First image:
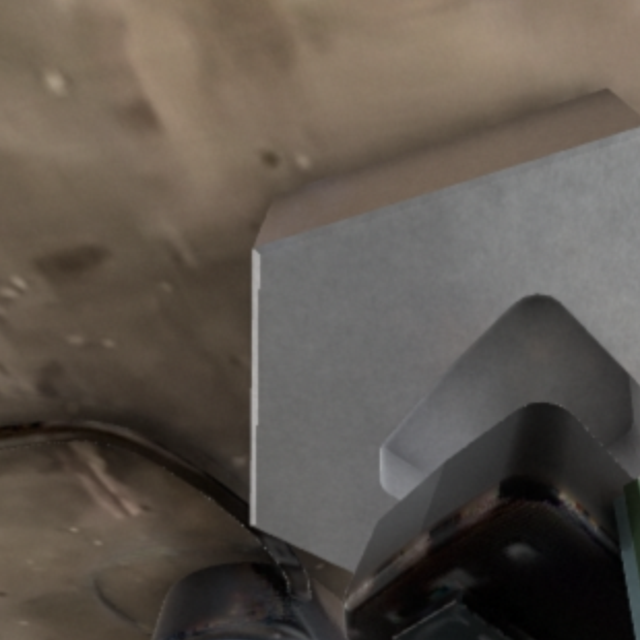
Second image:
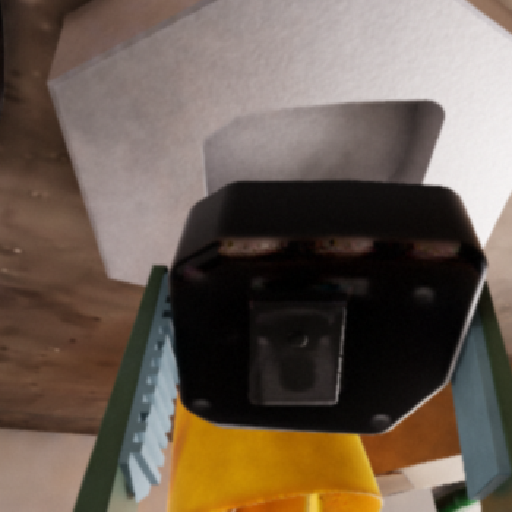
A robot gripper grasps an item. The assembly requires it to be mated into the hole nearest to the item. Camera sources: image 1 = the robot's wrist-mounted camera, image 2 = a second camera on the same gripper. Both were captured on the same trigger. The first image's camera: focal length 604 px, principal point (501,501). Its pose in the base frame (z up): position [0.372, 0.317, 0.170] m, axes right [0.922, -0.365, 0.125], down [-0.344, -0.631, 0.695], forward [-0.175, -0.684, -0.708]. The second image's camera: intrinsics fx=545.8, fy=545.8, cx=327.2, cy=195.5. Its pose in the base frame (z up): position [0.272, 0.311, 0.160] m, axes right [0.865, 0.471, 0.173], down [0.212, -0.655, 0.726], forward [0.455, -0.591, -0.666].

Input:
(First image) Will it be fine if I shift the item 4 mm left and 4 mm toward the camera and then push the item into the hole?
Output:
No. That move goes the wrong way. Swing the item's back end 16° right and 5° away from the camera, pivoting on its leading end. Move the item 4 mm right and 4 mm toward the camera. Then push it straight in.
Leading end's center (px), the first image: (529,554)
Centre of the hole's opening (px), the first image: (523,452)
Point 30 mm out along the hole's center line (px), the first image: (540,526)
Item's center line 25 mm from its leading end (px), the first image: (515,634)
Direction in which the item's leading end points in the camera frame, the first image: [0.16, -0.67, 0.73]
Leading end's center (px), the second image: (317,276)
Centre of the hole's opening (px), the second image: (318,187)
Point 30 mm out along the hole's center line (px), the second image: (334,259)
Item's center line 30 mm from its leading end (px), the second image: (317,358)
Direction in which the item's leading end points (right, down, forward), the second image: [-0.01, -0.55, 0.83]
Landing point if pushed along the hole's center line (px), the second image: (301,190)
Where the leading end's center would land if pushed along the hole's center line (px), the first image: (510,465)
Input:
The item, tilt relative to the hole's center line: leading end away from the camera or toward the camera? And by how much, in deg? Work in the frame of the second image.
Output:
Away, 15°
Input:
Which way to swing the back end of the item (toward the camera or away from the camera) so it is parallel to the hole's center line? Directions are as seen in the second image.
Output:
Away
